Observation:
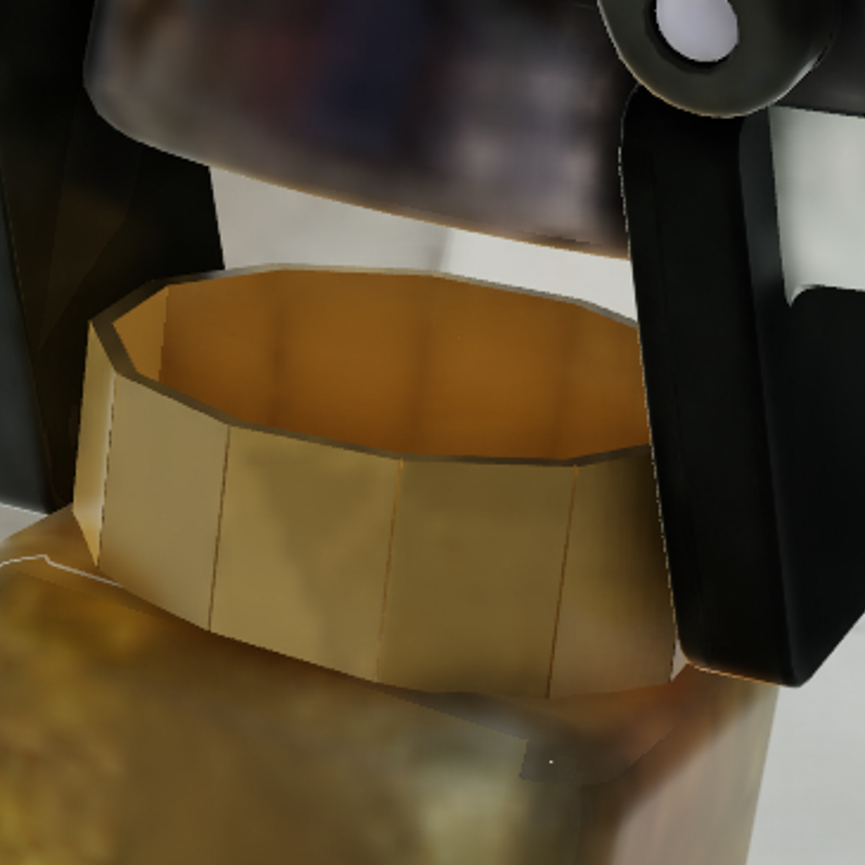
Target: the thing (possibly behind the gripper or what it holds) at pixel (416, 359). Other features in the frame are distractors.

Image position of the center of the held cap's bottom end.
x=455, y=196

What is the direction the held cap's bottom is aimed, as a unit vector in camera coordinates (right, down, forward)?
[-0.20, 0.97, 0.16]

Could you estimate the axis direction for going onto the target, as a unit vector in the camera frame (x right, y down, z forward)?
[-0.11, 0.94, 0.32]

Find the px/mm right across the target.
16.8

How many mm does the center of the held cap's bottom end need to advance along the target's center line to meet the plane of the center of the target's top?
9.3 mm

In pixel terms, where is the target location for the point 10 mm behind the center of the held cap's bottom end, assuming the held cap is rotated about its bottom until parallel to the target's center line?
x=474, y=33

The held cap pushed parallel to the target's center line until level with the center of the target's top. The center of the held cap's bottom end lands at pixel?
x=437, y=346

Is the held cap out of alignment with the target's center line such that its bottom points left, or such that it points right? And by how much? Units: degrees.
left, 5°

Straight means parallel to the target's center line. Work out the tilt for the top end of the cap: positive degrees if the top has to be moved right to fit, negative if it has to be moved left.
-5°

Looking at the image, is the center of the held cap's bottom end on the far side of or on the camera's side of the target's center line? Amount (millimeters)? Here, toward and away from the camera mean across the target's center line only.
far side, 3.2 mm

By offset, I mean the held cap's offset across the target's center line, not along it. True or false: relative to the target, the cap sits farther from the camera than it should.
True

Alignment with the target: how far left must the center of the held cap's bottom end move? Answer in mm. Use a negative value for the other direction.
+1.2

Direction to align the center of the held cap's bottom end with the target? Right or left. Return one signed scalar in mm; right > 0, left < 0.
-1.2

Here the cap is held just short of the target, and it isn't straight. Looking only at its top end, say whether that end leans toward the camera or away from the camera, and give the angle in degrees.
Away from the camera, 9°

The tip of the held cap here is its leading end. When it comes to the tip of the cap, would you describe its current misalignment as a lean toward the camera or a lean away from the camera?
Toward
